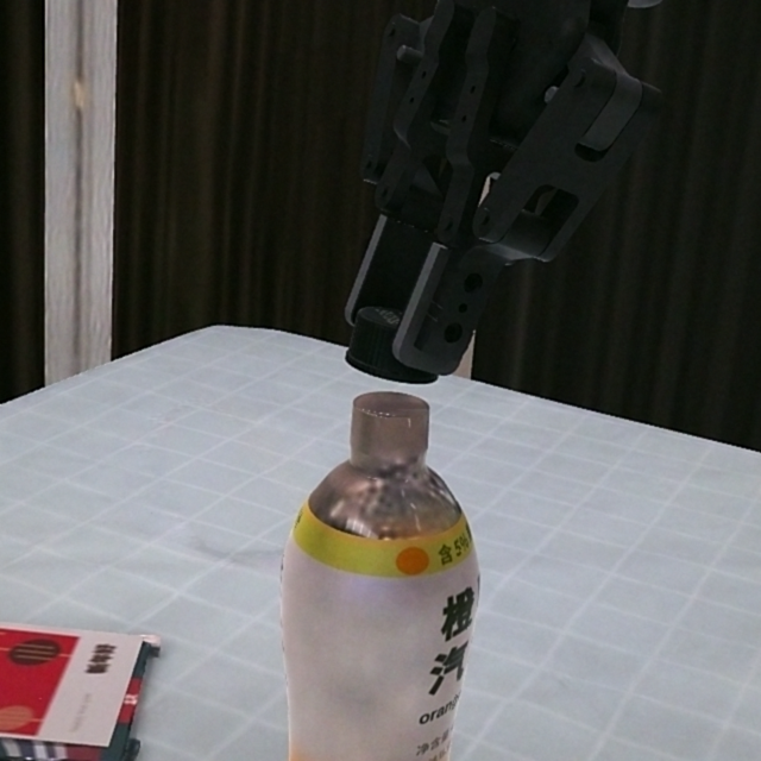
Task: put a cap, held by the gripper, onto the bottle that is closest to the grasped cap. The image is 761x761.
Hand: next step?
Tilt the cap's upper end 8 deg to the left and 5 deg nearer to the camera, pivoting on its lower end. Shift the cap 0.9 mm to the right and 1.7 mm nearer to the camera. Then slide it straight on.
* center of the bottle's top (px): (391, 404)
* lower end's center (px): (391, 368)
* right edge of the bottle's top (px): (430, 407)
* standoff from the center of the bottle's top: 11.7 mm
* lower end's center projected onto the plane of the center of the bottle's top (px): (388, 402)
